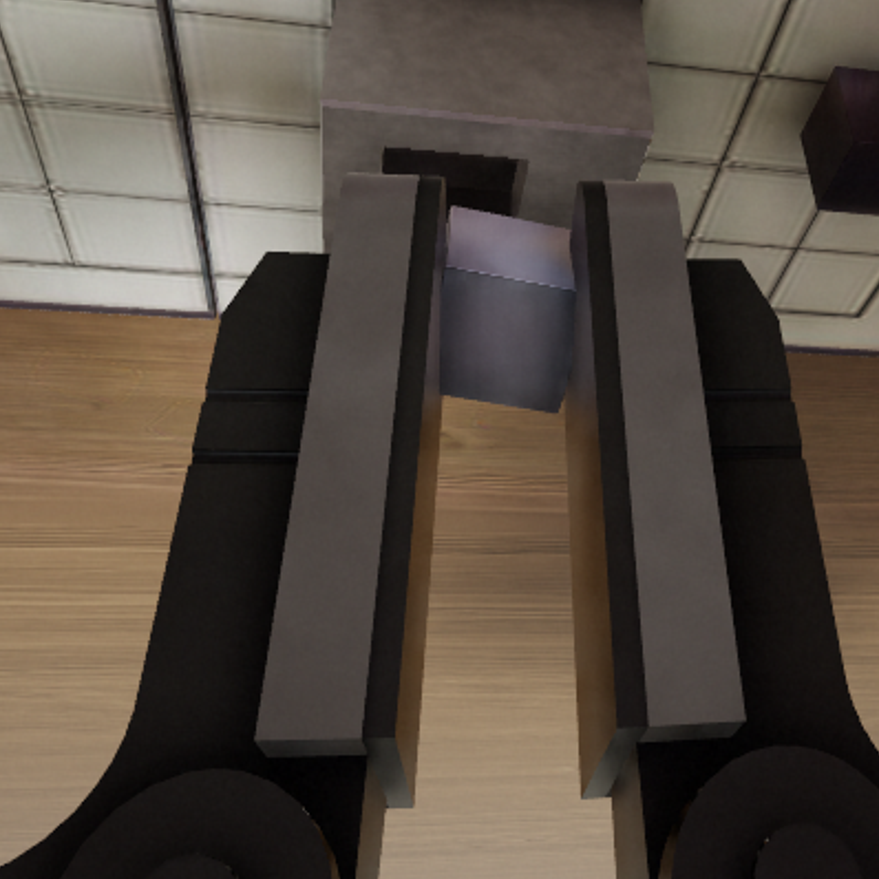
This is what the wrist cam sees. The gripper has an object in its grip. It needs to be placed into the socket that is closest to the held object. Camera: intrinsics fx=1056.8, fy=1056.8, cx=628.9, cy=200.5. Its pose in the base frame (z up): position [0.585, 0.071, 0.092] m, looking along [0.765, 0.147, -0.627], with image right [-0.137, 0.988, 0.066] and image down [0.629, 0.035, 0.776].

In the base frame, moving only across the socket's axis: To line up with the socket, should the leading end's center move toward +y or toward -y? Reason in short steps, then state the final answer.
Move to the right ≈ -4.7 mm, along [-0.01, 1.00, 0.00]
Move away from the viewer ≈ -1.1 mm, along [1.00, 0.01, 0.00]
y: -4.7 × 1.0 + -1.1 × 0.01 = -4.7 mm
Final answer: -y
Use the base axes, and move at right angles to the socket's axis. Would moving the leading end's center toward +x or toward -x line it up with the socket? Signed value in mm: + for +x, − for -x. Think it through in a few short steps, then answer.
Move to the right ≈ -4.7 mm, along [-0.01, 1.00, 0.00]
Move away from the viewer ≈ -1.1 mm, along [1.00, 0.01, 0.00]
x: -4.7 × -0.01 + -1.1 × 1.0 = -1.1 mm
Final answer: -1.1
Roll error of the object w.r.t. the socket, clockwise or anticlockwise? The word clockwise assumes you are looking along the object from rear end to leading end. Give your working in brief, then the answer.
Across its leading end, its midline runs from (437, 263) to (567, 288)
Matched to the socket, that would run from (436, 269) to (569, 282)
So it's rolled about 6° clockwise
Final answer: Clockwise
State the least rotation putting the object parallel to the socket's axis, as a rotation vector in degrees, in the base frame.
[0, 27, 0]
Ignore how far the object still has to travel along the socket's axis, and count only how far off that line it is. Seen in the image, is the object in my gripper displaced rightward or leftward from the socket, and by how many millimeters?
Rightward, 4.7 mm
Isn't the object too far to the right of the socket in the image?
Yes
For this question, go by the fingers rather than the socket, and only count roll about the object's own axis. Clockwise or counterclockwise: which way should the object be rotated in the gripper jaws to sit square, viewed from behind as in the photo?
Counterclockwise
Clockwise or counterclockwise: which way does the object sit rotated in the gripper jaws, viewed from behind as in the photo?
Clockwise
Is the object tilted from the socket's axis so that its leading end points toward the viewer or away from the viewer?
Away
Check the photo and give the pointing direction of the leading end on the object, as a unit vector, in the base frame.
[0.45, 0.01, -0.89]
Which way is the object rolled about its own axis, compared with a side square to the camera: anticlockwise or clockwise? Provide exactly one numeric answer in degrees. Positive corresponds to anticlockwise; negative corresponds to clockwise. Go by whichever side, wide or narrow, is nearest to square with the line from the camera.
-14
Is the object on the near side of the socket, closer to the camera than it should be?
No
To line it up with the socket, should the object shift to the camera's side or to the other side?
the camera's side
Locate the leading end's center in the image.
(503, 276)
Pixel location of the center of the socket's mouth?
(449, 198)
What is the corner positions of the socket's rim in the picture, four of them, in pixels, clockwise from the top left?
(380, 146), (529, 159), (511, 245), (375, 235)
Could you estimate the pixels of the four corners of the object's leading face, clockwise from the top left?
(451, 204), (584, 231), (552, 342), (424, 319)
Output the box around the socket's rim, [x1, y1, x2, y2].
[375, 146, 529, 245]
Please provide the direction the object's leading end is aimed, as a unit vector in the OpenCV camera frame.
[-0.11, -0.41, 0.90]
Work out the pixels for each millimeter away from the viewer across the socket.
7.3
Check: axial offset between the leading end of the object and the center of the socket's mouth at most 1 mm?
No
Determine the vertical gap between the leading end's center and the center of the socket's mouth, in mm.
7.3
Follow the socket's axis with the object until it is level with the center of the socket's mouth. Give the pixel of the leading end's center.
(504, 208)
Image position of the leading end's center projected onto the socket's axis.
(446, 267)
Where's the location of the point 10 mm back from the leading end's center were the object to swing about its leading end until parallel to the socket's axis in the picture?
(502, 381)
